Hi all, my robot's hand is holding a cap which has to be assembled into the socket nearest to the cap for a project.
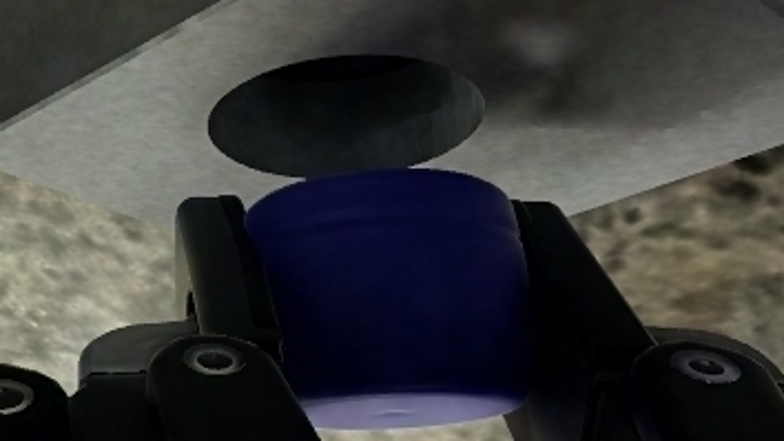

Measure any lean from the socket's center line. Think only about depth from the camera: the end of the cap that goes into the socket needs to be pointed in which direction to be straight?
Away from the camera
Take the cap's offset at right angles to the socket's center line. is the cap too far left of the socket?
no
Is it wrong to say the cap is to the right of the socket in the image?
No
